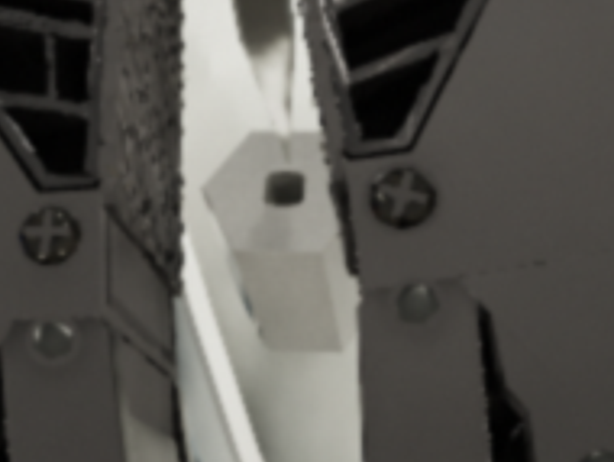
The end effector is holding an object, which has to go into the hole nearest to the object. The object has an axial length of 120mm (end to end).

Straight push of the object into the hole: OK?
No. Shift the object 2 mm left and 2 mm towards the camera. Then push it straight in.
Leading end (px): (287, 150)
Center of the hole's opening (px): (284, 188)
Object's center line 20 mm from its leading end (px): (276, 87)
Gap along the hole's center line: 9 mm
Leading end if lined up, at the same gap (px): (278, 162)
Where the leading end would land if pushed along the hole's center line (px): (293, 176)
